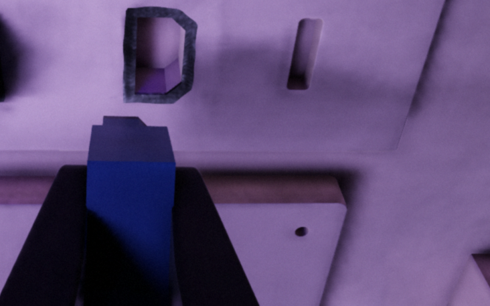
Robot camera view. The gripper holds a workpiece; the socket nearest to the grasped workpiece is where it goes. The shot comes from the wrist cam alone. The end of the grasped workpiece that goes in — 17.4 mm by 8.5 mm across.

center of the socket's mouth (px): (159, 57)
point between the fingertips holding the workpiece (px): (119, 180)
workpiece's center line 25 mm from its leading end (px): (128, 234)
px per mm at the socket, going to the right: 5.1
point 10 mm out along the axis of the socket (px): (162, 88)
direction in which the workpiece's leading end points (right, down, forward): [-0.07, -0.17, 0.98]
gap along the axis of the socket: 24 mm
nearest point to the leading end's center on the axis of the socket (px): (166, 140)
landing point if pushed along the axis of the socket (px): (126, 81)
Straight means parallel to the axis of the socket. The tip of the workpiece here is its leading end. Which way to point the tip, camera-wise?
Toward the camera.
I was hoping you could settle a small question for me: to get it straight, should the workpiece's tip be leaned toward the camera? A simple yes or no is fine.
Yes
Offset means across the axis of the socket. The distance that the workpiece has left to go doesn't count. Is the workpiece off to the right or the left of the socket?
It's off to the left.
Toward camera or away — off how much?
5 mm away from the camera.
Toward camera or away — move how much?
5 mm toward the camera.
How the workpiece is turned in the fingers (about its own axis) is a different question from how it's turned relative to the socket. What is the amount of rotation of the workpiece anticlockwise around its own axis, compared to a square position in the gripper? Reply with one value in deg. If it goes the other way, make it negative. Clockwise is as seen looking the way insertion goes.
0
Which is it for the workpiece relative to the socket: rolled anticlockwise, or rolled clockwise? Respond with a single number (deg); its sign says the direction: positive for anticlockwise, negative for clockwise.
-1
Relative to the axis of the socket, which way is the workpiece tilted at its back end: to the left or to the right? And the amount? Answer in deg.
right, 1 degree
